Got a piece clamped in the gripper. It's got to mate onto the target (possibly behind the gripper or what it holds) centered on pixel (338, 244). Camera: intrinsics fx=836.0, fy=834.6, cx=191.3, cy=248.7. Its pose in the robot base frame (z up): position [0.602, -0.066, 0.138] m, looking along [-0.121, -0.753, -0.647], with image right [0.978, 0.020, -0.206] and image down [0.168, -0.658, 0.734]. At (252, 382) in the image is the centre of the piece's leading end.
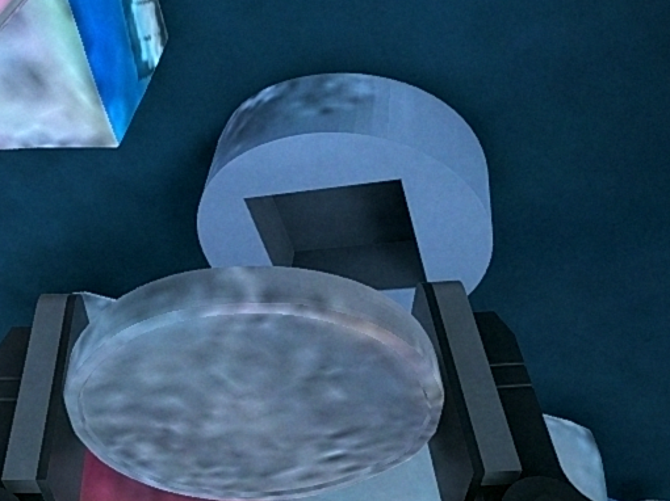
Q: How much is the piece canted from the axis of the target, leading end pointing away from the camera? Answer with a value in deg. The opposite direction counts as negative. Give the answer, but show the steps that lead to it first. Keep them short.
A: Leading end at (252, 382)
10 mm back along its center line: (254, 435)
If it were straight, that would be at (242, 434)
The difference has a component of 0.6 px nearer to the camera
At about 3.11 px/mm, that's 0.6 / 3.11 = 0.2 mm
Its back end leans asin(0.2 / 10) = 1° that way, so its leading end points further from the camera
Answer: 1
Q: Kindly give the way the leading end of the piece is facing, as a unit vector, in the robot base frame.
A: [-0.19, -0.02, -0.98]
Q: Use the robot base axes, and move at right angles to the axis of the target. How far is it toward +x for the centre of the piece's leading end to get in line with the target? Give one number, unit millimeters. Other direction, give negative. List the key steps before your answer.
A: Move to the right ≈ 11.5 mm, along [1.00, 0.02, 0.00]
Move further from the camera ≈ 7.4 mm, along [0.02, -1.00, 0.00]
x: 11.5 × 1.0 + 7.4 × 0.02 = 11.6 mm
Answer: 11.6
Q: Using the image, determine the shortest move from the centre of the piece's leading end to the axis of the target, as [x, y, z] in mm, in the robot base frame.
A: [11.7, -7.2, 0.0]
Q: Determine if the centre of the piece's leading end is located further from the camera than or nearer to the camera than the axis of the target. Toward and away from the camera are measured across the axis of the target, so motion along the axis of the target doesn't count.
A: nearer
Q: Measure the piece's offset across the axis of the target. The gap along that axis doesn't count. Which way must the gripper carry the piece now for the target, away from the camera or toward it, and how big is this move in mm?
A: Away from the camera, 7.4 mm.
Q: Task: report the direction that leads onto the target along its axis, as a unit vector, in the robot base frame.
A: [0.00, 0.00, -1.00]
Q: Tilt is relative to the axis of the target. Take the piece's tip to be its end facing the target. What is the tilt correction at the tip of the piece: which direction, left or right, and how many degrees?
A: Right, 11°
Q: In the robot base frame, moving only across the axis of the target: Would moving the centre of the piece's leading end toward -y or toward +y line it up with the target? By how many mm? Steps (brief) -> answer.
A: Move to the right ≈ 11.5 mm, along [1.00, 0.02, 0.00]
Move further from the camera ≈ 7.4 mm, along [0.02, -1.00, 0.00]
y: 11.5 × 0.02 + 7.4 × -1.0 = -7.2 mm
Answer: -y, 7.2 mm
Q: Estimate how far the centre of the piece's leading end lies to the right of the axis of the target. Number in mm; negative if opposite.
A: -11.5
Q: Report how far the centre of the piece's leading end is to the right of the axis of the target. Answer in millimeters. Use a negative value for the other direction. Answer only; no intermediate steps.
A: -11.5
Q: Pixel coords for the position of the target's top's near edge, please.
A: (360, 132)
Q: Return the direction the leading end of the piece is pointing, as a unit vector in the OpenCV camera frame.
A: [0.02, -0.74, 0.67]
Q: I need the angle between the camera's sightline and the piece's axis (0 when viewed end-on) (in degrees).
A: 57°
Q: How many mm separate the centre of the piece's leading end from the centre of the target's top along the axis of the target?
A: 40.7 mm
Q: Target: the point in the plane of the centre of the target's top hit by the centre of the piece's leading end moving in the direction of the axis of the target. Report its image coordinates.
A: (285, 211)
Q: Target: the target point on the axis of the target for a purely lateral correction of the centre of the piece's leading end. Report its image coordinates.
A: (316, 417)
